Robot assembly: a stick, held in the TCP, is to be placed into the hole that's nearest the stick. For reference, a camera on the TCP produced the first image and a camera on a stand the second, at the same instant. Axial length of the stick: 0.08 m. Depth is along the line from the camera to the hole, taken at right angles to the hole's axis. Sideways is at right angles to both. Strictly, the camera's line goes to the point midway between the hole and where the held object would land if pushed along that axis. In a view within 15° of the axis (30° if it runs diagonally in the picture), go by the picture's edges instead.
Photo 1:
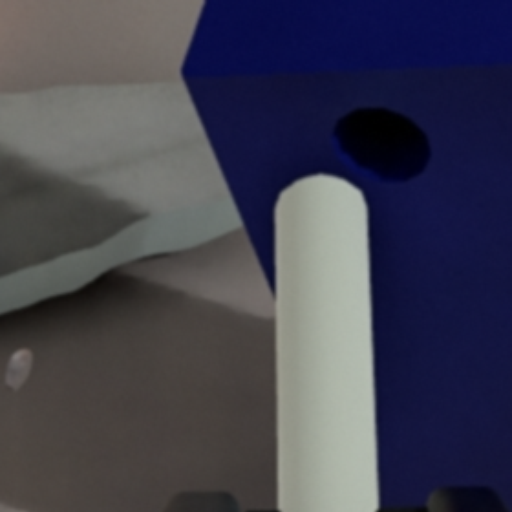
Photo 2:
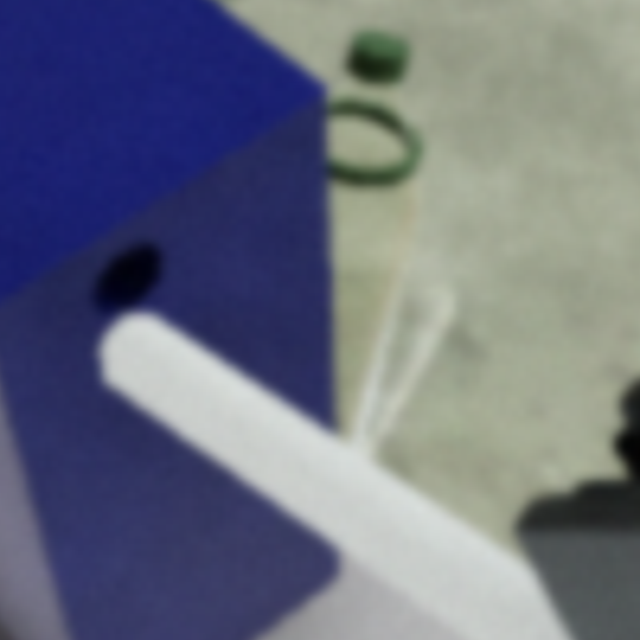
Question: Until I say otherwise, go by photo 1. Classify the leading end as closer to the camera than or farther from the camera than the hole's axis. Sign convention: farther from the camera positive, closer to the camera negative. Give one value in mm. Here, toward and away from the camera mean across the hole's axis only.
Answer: +2.7

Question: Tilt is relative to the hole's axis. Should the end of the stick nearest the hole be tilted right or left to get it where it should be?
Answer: right
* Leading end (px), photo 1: [320, 192]
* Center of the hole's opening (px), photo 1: [381, 146]
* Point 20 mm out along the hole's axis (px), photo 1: [323, 355]
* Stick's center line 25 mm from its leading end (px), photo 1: [327, 470]
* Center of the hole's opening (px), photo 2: [128, 279]
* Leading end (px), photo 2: [115, 338]
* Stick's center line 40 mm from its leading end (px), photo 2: [539, 630]
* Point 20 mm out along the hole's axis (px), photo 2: [279, 431]
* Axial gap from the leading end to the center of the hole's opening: 3.7 mm
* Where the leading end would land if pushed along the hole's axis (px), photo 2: [89, 311]
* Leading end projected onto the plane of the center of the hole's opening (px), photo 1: [331, 156]
